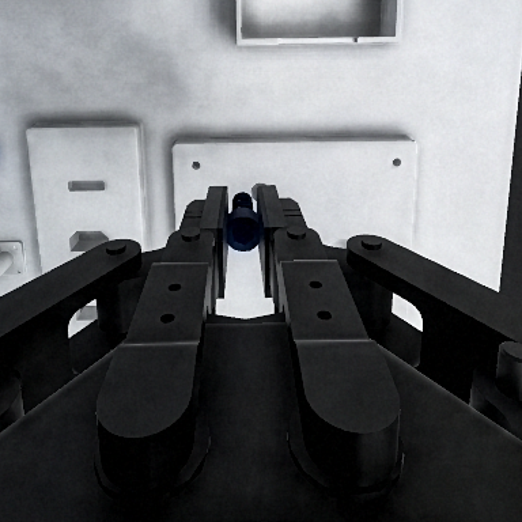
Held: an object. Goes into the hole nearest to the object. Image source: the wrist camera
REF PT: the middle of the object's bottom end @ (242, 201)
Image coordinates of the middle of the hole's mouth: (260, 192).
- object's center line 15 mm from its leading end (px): (242, 217)
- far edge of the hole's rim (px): (260, 201)
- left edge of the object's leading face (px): (232, 202)
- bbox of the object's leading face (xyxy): [232, 191, 252, 211]
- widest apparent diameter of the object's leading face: 21 px
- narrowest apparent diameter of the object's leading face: 19 px
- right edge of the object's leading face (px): (252, 201)
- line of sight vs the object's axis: 22°
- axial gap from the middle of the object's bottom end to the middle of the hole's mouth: 25.8 mm
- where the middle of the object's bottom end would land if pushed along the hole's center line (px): (242, 179)
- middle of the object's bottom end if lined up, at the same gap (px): (262, 215)
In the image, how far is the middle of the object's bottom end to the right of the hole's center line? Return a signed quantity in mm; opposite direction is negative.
-7.8
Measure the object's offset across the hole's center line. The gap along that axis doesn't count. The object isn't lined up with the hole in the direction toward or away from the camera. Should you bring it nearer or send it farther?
Farther
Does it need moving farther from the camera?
Yes.
